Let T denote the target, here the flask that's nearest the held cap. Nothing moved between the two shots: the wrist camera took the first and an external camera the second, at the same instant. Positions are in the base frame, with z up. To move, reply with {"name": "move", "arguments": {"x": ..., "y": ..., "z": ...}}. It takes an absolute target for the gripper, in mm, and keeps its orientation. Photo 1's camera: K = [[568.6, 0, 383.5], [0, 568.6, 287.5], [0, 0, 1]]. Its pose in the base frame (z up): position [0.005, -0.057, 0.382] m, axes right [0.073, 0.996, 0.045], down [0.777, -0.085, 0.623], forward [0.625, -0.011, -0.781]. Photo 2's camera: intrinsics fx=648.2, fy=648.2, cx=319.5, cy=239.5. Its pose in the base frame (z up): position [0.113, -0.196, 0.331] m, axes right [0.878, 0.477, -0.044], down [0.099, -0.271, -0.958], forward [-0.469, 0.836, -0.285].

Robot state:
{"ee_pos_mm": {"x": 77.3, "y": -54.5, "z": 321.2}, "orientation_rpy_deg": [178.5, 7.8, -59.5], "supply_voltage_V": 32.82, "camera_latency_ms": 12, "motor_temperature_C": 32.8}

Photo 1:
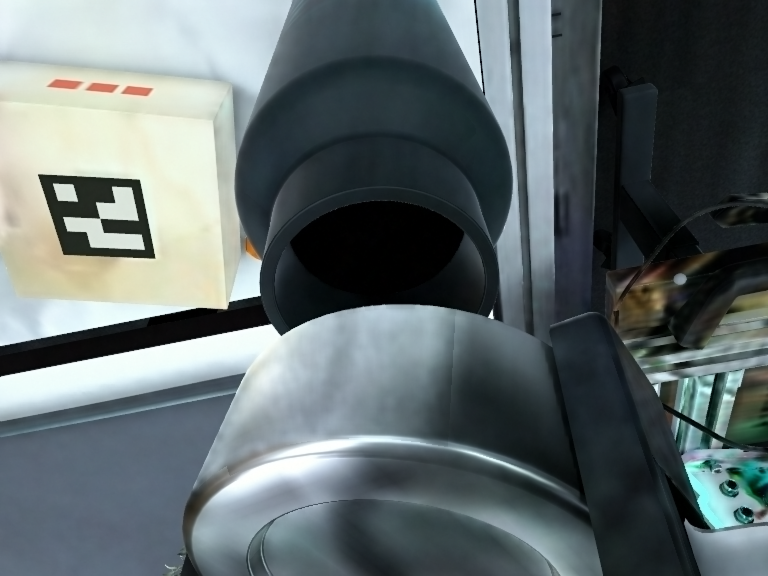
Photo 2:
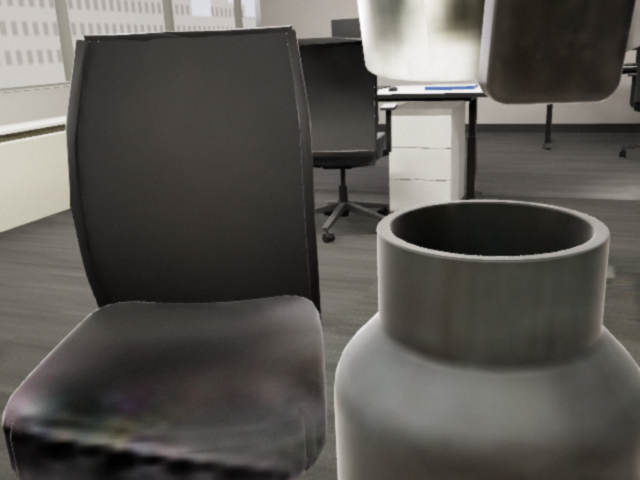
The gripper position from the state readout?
{"x": 77.3, "y": -54.5, "z": 321.2}
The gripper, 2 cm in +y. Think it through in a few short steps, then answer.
Now at {"x": 77.3, "y": -54.5, "z": 321.2}
Move by {"x": 0.0, "y": 20.0, "z": 0.0}
x: 77.3 + 0.0 = 77.3
y: -54.5 + 20.0 = -34.5
z: 321.2 + 0.0 = 321.2
Final answer: {"name": "move", "arguments": {"x": 77.3, "y": -34.5, "z": 321.2}}
